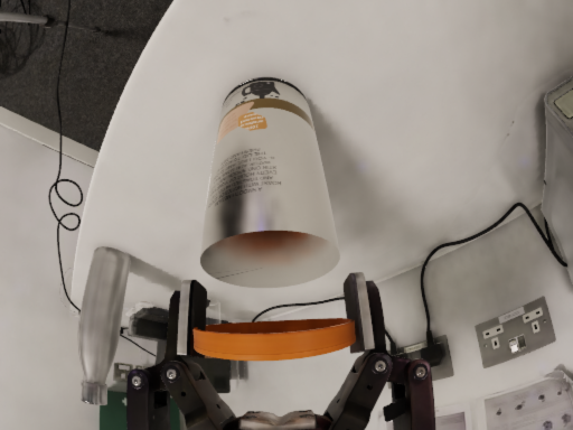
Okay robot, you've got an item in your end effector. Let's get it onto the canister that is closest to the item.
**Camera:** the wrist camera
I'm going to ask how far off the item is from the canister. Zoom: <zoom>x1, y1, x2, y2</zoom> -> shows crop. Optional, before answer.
<zoom>140, 150, 420, 430</zoom>
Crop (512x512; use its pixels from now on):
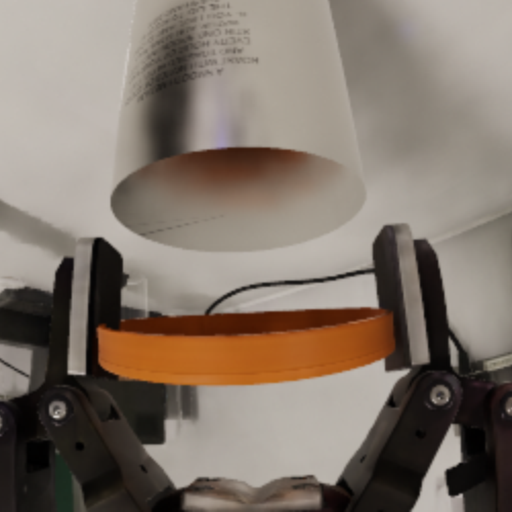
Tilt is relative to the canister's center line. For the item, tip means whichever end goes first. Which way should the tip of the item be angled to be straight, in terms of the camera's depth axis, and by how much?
Away from the camera, 15°
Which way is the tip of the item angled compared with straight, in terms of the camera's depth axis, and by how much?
Toward the camera, 15°
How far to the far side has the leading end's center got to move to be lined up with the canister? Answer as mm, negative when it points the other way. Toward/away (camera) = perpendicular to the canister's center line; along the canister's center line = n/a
-1
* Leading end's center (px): (245, 320)
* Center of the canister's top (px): (238, 212)
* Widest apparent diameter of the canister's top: 256 px
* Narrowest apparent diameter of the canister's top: 105 px
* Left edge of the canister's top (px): (113, 215)
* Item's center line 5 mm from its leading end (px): (246, 339)
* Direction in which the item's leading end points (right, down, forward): [-0.06, -0.94, 0.32]
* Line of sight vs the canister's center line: 67 deg
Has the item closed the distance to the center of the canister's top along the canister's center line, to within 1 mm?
No
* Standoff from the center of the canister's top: 31 mm
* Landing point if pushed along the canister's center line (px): (239, 213)
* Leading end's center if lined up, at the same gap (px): (244, 320)
